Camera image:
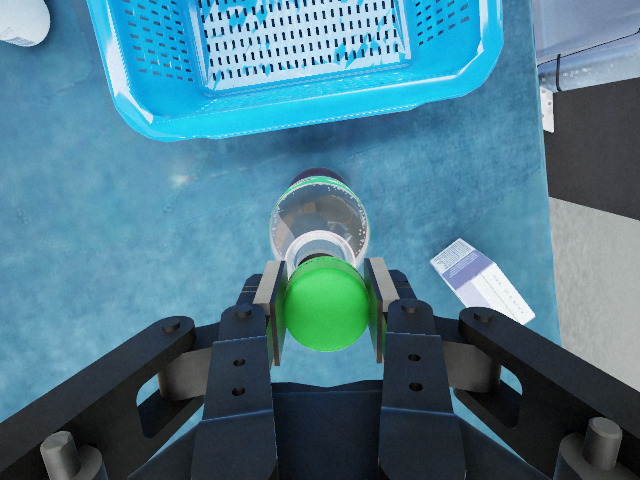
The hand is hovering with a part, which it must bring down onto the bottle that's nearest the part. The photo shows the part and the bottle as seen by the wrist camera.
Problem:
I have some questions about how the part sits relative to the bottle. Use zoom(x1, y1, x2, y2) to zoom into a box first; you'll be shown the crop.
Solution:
zoom(230, 190, 390, 350)
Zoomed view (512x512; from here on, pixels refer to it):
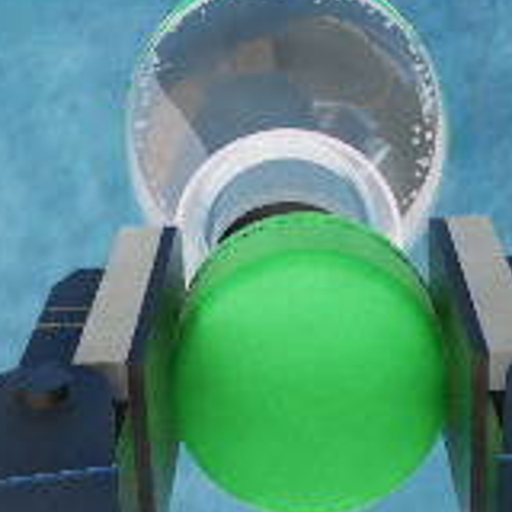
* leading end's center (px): x=307, y=339
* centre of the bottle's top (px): x=288, y=280
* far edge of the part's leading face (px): x=311, y=463
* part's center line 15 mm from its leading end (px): x=309, y=385
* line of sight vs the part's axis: 19 deg
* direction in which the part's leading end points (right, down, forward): [0.00, -0.19, 0.98]
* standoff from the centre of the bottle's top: 21.4 mm
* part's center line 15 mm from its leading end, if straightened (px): x=310, y=393
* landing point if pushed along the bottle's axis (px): x=303, y=278
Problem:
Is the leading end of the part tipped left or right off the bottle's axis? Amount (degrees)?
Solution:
0 deg
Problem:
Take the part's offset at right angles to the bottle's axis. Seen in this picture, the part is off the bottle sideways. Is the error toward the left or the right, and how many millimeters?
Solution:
Toward the right, 2.1 mm
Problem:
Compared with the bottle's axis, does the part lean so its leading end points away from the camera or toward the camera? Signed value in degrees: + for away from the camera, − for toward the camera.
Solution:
3
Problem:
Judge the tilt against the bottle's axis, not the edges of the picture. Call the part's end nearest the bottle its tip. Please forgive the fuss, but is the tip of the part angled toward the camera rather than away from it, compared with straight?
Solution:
No
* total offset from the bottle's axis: 2.1 mm
